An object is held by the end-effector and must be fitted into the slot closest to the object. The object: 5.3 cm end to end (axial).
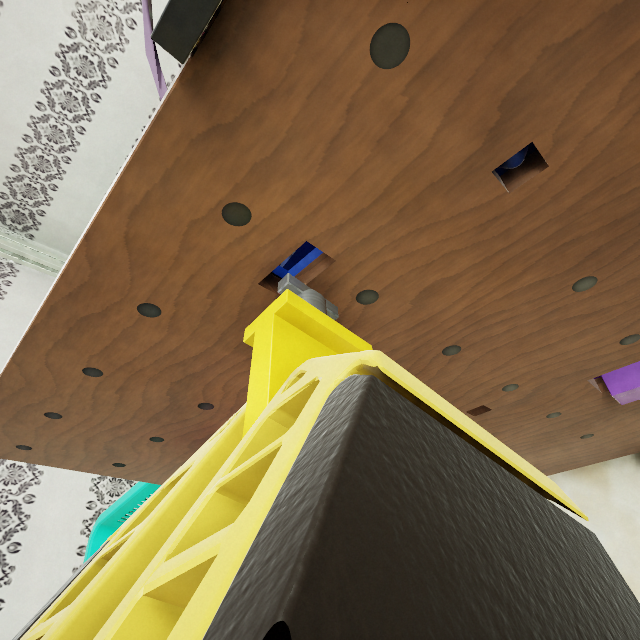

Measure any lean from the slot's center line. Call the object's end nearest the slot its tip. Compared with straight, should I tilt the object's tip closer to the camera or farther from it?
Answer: Closer to the camera.
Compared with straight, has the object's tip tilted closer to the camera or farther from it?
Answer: Farther from the camera.
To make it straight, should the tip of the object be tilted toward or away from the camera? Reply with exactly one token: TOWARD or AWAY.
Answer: TOWARD
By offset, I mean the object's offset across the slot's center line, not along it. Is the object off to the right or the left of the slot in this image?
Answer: The right
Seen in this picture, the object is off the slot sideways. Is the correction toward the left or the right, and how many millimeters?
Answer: Toward the left, 2.9 mm
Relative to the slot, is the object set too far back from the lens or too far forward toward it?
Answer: Too far back from the lens, 4.0 mm.
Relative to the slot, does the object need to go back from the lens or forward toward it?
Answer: Forward toward the lens, 4.0 mm.
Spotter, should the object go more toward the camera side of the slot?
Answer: Yes
